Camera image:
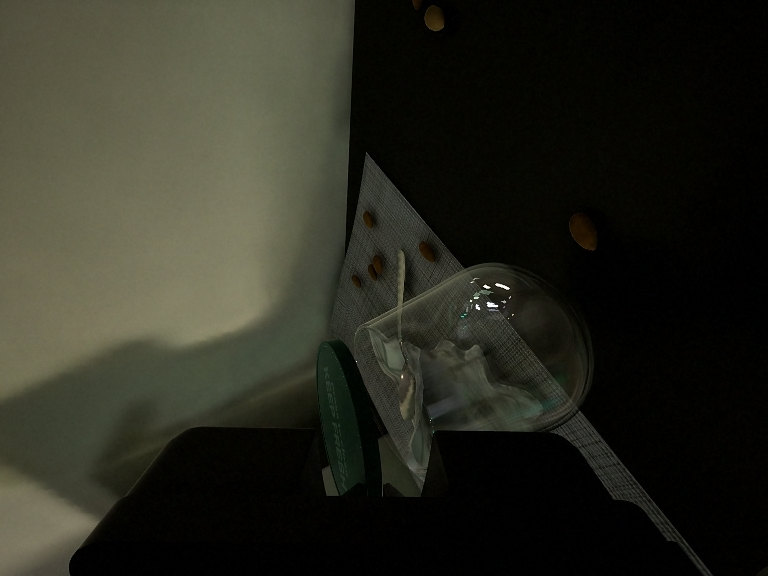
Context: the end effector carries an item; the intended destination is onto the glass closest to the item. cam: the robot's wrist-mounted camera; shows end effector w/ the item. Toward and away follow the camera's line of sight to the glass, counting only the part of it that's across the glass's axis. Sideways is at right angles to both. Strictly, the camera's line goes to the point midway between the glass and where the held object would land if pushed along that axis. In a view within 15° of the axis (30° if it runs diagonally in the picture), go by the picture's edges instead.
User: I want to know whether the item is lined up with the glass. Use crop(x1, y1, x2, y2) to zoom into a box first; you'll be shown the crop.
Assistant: crop(210, 220, 530, 540)
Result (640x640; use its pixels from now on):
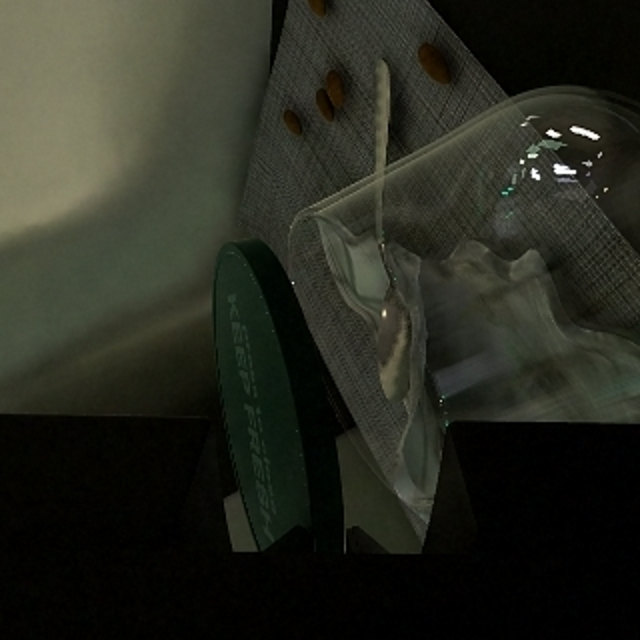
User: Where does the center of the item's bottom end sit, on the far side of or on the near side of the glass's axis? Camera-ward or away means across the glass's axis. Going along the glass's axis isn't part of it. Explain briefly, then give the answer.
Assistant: Leading end at (277, 406), glass at (355, 355)
Gap along the axis ≈ 13.6 mm
Pushed straight on, it lands at (323, 383)
Its miss has a component of 40.3 px to the far side
Scale that way ≈ 1.28 px/mm
Offset = 40.3 / 1.28 = 31.5 mm
So: Far side
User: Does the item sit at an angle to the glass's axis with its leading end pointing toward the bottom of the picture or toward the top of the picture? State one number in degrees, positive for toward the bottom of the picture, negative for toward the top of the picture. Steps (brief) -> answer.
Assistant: Leading end at (277, 406)
10 mm back along its center line: (239, 416)
If it were straight, that would be at (241, 424)
The difference has a component of 7.8 px toward the top of the picture
At about 4.18 px/mm, that's 7.8 / 4.18 = 1.9 mm
Its rear end leans asin(1.9 / 10) = 11° that way, so its leading end points toward the bottom of the picture
So: 11
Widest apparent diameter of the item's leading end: 371 px
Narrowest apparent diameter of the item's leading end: 84 px
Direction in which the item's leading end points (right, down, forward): [0.92, -0.11, 0.39]
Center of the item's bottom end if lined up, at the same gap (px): (302, 381)
